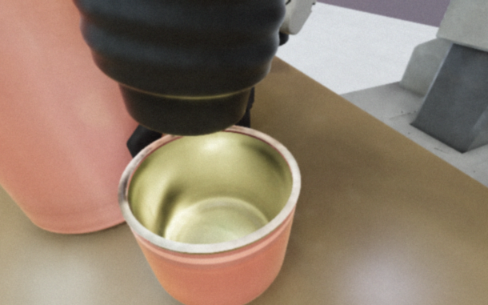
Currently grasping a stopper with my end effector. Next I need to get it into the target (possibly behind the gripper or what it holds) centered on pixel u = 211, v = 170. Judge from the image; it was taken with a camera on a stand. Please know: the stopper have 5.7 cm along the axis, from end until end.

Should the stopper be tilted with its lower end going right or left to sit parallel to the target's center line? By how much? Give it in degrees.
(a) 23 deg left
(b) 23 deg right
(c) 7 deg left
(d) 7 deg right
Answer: d
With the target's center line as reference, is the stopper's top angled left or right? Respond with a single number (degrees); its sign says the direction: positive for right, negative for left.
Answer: 7
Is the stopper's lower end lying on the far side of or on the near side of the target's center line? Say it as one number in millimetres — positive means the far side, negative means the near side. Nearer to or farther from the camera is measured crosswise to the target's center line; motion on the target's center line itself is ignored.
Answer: -3.0
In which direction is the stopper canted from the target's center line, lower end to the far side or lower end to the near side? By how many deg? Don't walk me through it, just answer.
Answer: 4 deg to the far side
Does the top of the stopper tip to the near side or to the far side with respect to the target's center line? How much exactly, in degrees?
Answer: 4 deg to the near side
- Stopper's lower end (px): (188, 103)
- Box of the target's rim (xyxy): [126, 127, 293, 243]
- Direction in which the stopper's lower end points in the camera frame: [-0.12, 0.74, 0.67]
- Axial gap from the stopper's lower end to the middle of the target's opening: 28.6 mm
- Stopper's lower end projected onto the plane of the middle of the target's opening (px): (200, 177)
